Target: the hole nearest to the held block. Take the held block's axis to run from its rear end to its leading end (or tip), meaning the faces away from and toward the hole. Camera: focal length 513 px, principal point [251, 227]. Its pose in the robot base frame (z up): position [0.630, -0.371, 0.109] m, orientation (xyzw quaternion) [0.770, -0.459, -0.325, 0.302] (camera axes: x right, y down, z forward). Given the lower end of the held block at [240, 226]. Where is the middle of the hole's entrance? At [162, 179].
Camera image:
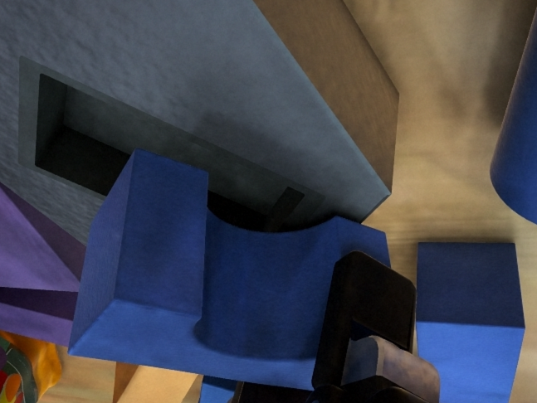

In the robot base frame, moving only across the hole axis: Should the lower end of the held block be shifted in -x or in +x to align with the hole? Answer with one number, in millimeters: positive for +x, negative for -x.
-7.4
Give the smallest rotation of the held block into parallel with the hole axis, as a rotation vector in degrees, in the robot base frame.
[-15, 2, 0]
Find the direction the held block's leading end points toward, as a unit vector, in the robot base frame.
[0.03, 0.26, -0.97]
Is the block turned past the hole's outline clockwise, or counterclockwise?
clockwise
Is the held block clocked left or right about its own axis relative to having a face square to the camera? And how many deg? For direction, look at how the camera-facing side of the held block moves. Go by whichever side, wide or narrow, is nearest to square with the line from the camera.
right, 29°
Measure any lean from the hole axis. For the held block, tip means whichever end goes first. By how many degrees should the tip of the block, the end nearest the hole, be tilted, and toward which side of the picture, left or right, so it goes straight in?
15° to the right
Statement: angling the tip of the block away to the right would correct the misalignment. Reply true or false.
true
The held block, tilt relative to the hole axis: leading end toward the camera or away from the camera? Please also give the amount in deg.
toward, 3°
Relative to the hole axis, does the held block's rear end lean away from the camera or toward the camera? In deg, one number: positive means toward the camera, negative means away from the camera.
-3
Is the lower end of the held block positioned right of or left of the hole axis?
right
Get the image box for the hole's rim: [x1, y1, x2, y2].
[34, 72, 306, 259]
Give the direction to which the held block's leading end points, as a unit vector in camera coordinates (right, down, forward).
[0.00, -0.85, 0.52]
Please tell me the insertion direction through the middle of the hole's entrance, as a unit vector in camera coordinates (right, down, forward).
[0.22, -0.76, 0.61]
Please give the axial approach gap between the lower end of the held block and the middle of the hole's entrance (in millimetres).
10.0 mm
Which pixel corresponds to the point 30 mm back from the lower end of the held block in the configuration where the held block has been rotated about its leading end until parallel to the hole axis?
[212, 320]
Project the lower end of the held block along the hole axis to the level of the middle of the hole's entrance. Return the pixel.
[249, 200]
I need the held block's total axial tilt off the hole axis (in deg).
15°
